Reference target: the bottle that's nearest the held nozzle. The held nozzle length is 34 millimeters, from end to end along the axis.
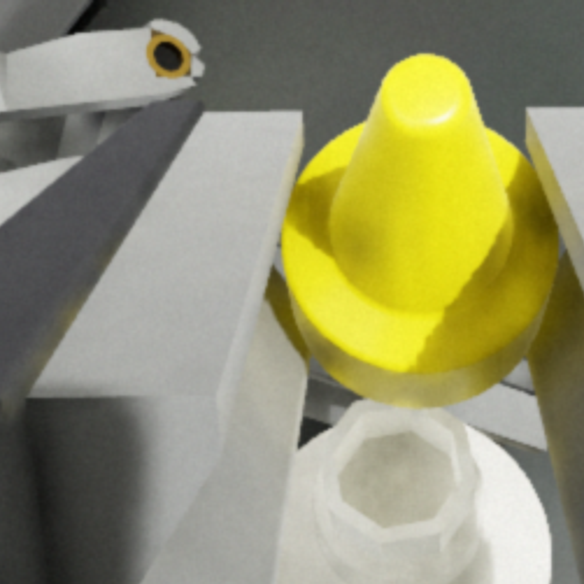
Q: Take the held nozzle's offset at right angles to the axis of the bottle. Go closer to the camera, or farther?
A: Closer.
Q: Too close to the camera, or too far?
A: Too far.
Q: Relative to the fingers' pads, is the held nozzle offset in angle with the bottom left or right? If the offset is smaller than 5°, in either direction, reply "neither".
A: neither
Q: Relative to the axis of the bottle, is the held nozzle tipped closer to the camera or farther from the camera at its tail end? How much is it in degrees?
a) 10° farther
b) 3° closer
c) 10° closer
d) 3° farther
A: b
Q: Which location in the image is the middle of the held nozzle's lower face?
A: [418, 288]
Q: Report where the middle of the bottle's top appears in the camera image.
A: [397, 465]
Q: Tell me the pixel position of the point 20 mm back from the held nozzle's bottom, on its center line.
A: [422, 188]
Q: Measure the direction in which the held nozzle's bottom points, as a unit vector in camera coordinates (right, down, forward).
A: [-0.03, 0.25, 0.97]
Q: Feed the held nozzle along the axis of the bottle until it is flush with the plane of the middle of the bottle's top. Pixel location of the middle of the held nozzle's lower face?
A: [417, 407]
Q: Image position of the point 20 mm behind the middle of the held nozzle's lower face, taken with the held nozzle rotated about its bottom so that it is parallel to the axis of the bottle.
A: [420, 171]
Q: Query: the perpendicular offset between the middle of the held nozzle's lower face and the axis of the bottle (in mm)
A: 6
